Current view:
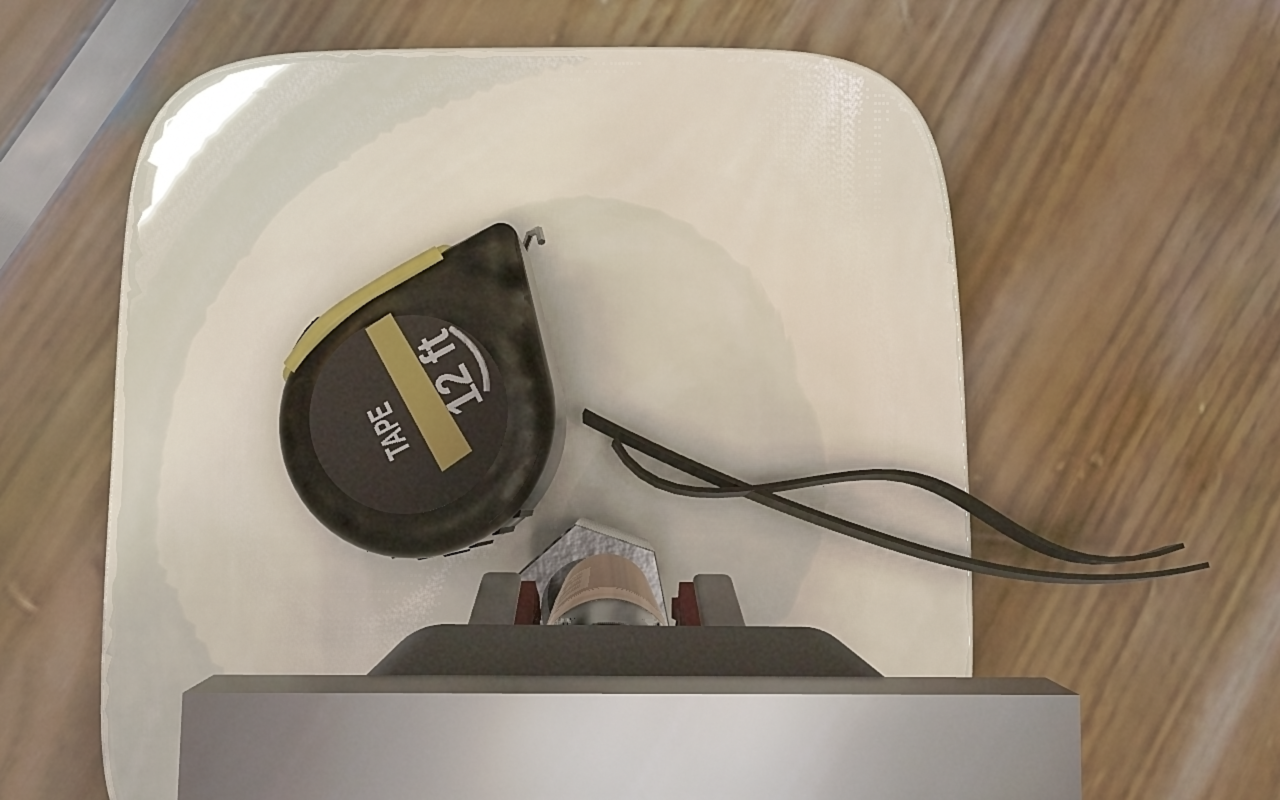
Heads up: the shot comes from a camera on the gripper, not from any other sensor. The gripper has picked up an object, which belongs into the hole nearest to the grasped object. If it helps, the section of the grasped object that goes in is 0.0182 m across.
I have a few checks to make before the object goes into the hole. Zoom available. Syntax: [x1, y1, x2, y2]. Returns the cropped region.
[470, 490, 700, 720]
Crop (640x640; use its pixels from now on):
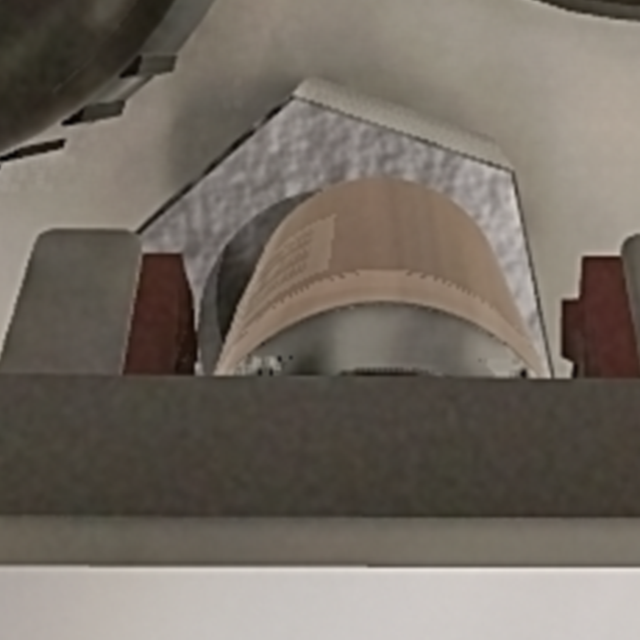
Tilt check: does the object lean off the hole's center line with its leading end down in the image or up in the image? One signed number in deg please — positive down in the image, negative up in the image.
-1
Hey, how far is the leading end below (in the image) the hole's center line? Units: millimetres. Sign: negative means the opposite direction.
-3.2
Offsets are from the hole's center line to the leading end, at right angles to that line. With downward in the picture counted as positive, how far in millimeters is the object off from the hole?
-3.2 mm
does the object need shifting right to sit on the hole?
no
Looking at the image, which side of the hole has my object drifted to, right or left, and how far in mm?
Right, 3.2 mm
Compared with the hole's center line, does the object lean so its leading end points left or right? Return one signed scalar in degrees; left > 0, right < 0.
1
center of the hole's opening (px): (336, 329)
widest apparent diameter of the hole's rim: 284 px
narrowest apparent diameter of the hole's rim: 276 px
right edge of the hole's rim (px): (475, 328)
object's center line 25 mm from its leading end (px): (379, 367)
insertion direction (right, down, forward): [-0.03, 0.10, 0.99]
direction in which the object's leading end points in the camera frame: [-0.04, 0.08, 1.00]
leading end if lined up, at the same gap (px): (333, 348)
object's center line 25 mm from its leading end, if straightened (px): (375, 358)
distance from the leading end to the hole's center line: 4.5 mm
